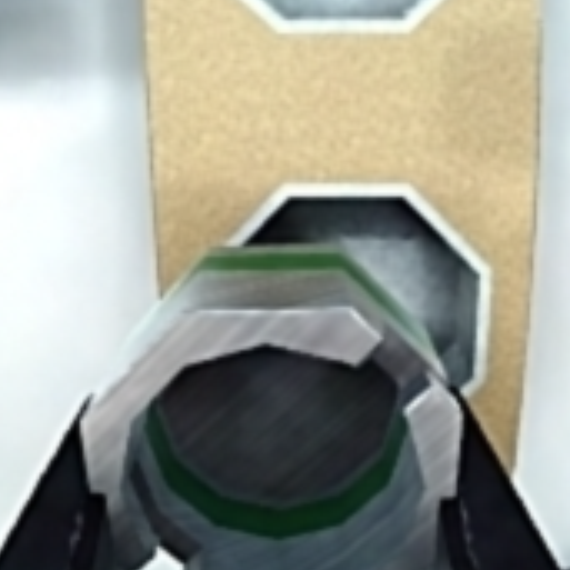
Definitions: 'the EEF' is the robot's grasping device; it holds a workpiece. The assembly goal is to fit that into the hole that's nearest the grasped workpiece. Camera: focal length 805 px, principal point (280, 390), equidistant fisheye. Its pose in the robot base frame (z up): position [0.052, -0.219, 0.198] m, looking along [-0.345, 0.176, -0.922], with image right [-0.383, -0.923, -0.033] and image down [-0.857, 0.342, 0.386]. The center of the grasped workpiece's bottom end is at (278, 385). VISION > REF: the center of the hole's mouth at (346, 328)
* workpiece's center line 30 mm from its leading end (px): (271, 490)
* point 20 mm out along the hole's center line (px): (352, 372)
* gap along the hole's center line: 18.0 mm
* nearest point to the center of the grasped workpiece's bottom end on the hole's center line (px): (351, 367)
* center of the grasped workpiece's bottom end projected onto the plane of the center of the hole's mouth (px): (282, 344)
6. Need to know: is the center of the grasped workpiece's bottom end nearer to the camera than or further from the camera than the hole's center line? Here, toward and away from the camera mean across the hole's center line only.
further
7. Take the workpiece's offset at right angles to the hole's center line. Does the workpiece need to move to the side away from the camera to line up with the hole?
No
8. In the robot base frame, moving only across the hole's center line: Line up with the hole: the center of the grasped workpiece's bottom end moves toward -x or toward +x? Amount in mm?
-x, 1.3 mm
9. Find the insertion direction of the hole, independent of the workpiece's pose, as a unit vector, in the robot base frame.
[0.00, 0.00, -1.00]
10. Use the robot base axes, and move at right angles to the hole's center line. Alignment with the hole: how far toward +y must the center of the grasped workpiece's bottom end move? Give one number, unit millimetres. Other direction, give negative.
-10.8
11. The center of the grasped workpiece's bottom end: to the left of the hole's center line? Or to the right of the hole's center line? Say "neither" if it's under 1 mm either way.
left
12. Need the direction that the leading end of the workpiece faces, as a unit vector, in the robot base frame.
[0.00, 0.01, -1.00]
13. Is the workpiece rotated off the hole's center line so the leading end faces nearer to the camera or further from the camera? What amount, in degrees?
0°
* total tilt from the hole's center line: 0°
